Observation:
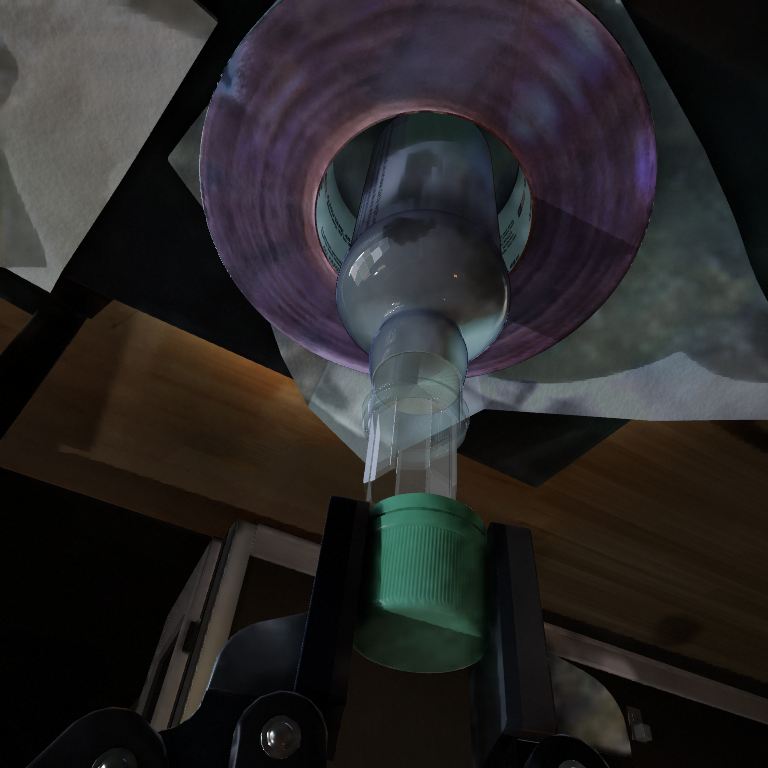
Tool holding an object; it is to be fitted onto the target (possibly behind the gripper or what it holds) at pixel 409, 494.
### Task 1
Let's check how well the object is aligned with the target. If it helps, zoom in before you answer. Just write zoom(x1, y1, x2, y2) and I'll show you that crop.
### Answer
zoom(230, 390, 560, 720)
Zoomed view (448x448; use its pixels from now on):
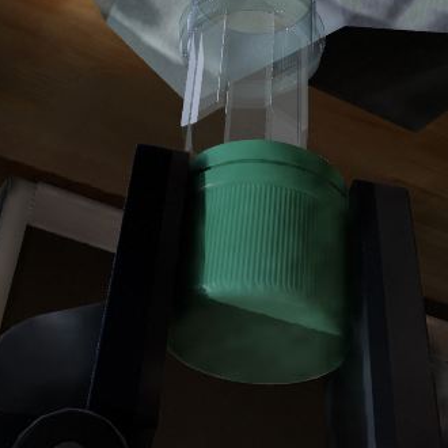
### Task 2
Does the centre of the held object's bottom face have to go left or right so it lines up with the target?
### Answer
left
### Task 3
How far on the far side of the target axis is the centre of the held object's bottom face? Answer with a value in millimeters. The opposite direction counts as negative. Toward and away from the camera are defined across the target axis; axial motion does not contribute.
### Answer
0.3
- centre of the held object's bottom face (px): (262, 192)
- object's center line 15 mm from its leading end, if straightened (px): (258, 291)
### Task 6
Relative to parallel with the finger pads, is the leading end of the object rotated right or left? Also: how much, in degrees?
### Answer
0.2 deg right
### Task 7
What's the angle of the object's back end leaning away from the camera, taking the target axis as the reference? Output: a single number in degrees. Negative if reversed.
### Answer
-3.4
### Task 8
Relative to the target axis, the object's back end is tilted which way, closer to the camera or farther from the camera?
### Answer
closer
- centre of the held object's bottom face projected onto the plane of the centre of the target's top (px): (264, 143)
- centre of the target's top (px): (244, 141)
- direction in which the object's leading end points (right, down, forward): [0.10, -0.65, 0.75]
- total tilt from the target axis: 3.5 deg
